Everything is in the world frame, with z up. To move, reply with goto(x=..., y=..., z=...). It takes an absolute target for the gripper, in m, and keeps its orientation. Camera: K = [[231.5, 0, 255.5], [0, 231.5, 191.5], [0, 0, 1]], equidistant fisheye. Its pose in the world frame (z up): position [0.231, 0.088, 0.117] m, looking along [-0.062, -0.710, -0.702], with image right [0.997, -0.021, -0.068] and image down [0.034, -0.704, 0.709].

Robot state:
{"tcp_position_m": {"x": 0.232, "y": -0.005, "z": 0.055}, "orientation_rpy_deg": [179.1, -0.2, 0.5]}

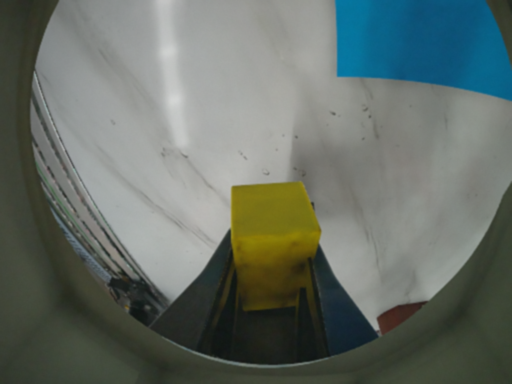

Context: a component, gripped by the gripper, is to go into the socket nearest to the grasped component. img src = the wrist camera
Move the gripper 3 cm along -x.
goto(x=0.202, y=-0.005, z=0.055)
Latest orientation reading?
[179.1, -0.2, 0.5]
